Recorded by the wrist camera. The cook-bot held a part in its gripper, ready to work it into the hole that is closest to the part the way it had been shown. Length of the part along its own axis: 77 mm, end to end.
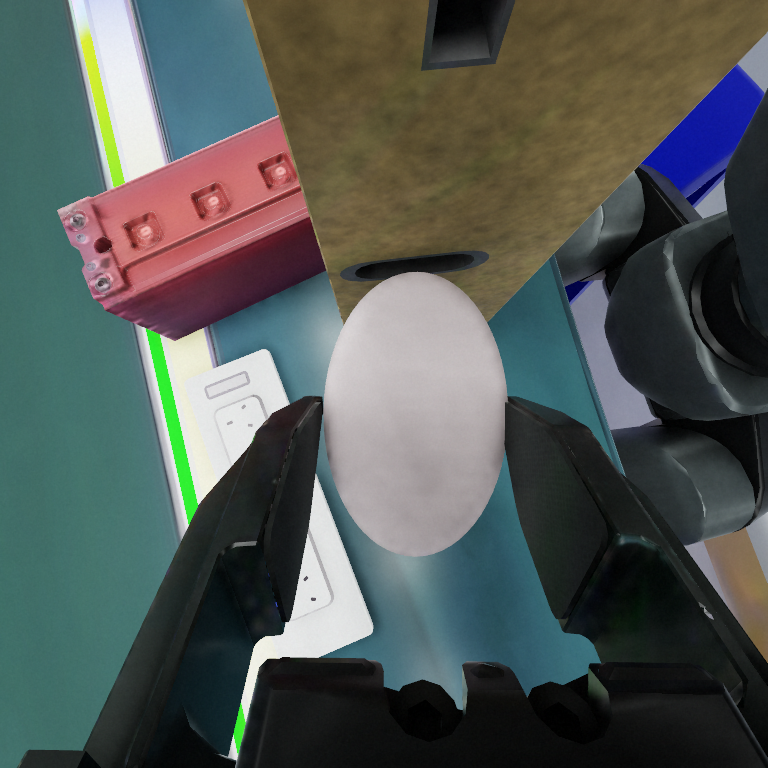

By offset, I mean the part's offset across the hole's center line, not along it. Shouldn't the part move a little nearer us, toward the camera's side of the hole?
No

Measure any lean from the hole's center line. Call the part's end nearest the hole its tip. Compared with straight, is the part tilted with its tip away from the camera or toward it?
It's tilted with its tip toward the camera.

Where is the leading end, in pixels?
(417, 271)

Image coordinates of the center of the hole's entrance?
(414, 267)

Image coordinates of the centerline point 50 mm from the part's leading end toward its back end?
(415, 453)

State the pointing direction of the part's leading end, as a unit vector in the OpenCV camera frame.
[0.02, -1.00, 0.06]

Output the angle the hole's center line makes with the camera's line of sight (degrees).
67 deg

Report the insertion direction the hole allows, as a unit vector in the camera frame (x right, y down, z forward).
[-0.12, -0.98, 0.13]

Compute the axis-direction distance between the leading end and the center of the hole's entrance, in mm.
6.5 mm

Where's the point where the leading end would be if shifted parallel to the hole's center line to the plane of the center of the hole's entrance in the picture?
(414, 249)

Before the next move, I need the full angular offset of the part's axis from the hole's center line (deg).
9 deg
